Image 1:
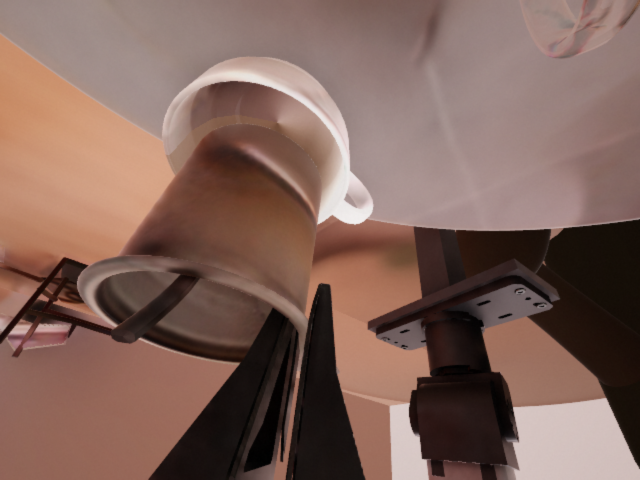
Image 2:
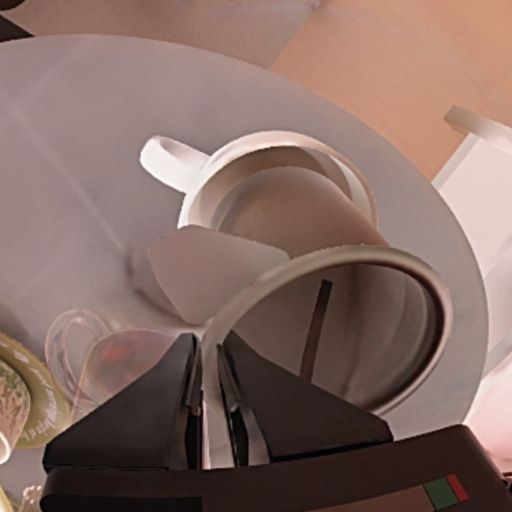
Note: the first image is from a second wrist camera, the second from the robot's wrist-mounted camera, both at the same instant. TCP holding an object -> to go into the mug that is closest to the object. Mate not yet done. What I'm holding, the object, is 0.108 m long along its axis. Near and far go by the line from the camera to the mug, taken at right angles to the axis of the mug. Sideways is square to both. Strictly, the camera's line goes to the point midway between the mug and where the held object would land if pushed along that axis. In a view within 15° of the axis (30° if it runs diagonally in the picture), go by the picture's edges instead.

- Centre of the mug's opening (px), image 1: (257, 173)
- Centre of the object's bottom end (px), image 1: (258, 183)
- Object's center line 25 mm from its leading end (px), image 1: (246, 215)
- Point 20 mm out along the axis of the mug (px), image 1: (247, 197)
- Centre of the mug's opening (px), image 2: (281, 242)
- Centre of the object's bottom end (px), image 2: (282, 237)
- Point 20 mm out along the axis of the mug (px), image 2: (290, 263)
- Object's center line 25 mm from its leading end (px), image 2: (293, 265)
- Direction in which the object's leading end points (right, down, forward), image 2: [-0.08, -0.39, 0.92]
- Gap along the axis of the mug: 3.6 mm
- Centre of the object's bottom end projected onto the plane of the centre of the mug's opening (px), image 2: (280, 234)
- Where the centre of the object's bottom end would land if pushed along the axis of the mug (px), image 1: (260, 179)
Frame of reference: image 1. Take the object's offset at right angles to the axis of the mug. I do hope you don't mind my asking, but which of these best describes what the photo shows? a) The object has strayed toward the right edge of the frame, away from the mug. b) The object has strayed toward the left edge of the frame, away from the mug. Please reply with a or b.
a
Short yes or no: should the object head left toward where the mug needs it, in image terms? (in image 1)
Yes
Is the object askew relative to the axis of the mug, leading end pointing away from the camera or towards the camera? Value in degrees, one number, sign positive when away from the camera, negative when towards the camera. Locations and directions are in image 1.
0
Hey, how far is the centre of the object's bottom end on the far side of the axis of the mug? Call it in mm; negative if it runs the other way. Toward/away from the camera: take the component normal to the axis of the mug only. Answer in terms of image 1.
3.6
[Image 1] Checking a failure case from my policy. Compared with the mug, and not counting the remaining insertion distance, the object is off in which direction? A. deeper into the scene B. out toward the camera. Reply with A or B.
A
